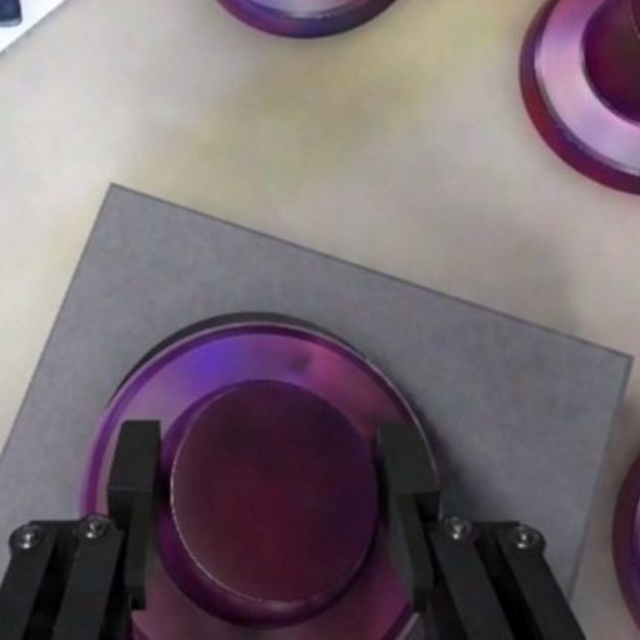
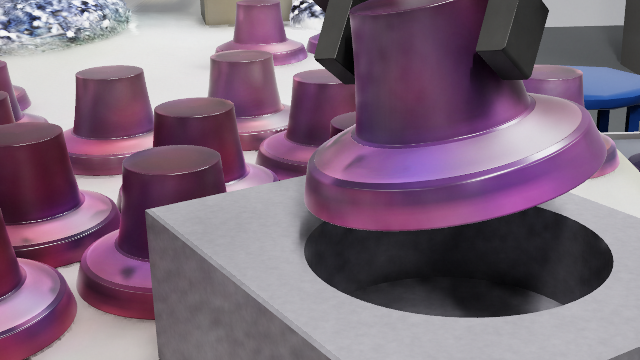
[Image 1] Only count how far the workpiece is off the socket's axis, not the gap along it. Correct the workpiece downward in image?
No

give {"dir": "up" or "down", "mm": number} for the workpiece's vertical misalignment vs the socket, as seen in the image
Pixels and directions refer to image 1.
{"dir": "down", "mm": 3.8}

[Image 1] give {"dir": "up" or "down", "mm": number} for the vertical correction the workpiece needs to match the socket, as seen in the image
{"dir": "up", "mm": 3.8}

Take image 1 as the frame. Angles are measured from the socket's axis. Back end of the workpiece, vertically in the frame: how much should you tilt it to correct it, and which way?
6°, down

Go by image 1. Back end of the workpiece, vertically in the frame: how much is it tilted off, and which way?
6°, up

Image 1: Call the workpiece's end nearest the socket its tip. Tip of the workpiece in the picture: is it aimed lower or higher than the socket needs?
lower

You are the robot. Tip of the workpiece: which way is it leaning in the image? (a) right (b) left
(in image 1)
b

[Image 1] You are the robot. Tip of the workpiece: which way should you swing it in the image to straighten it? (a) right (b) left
a

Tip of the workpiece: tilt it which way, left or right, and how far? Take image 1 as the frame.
9° to the right

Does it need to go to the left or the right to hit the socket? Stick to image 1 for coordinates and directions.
left

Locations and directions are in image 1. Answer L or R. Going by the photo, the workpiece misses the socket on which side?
R
